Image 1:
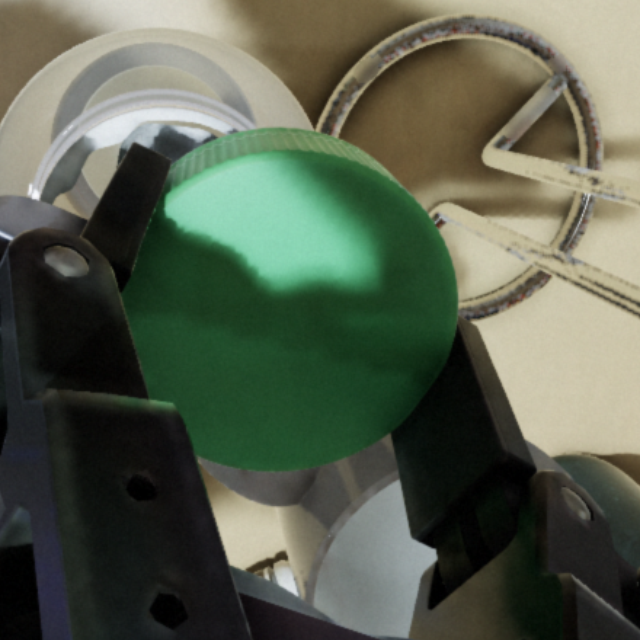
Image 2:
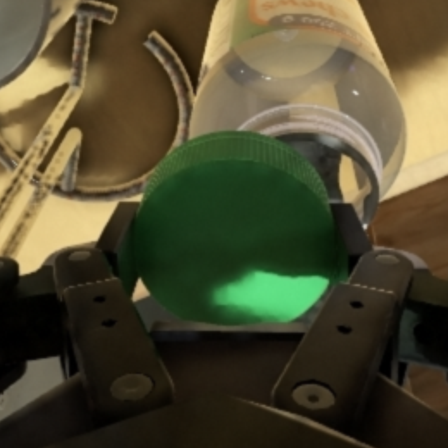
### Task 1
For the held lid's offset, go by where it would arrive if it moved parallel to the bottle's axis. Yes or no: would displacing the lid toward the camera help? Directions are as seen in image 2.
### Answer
Yes
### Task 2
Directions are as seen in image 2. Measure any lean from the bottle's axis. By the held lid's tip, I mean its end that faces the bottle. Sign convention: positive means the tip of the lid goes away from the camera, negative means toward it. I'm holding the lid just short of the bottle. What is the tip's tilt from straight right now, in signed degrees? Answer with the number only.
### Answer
7
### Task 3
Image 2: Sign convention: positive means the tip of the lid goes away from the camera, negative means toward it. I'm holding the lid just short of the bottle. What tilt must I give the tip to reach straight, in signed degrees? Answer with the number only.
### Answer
-7
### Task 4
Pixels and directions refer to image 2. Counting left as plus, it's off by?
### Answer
21 mm
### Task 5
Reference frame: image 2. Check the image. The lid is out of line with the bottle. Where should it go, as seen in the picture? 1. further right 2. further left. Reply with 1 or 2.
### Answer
1
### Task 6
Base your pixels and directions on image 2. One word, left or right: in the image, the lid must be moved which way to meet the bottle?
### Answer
right
